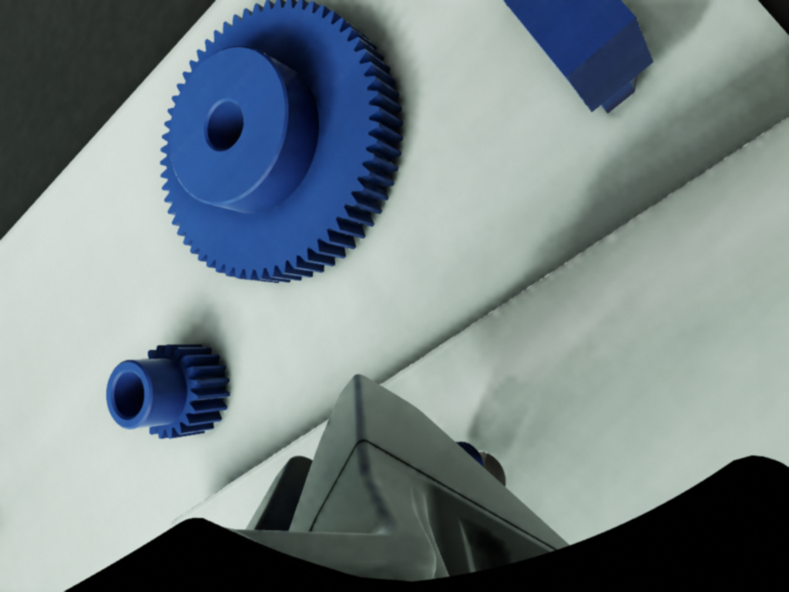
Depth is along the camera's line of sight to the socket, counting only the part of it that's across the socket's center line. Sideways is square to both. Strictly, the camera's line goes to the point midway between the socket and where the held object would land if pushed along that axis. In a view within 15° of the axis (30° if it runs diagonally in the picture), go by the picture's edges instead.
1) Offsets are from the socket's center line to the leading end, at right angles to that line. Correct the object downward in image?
Yes
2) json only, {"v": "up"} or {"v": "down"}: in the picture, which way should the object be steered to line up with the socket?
{"v": "down"}
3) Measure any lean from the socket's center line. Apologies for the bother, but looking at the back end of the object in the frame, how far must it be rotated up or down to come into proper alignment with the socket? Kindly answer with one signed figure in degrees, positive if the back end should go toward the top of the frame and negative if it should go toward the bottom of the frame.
-7.9°
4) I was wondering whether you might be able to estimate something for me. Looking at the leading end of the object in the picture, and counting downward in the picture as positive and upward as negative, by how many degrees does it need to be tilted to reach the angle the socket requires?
-7.9°
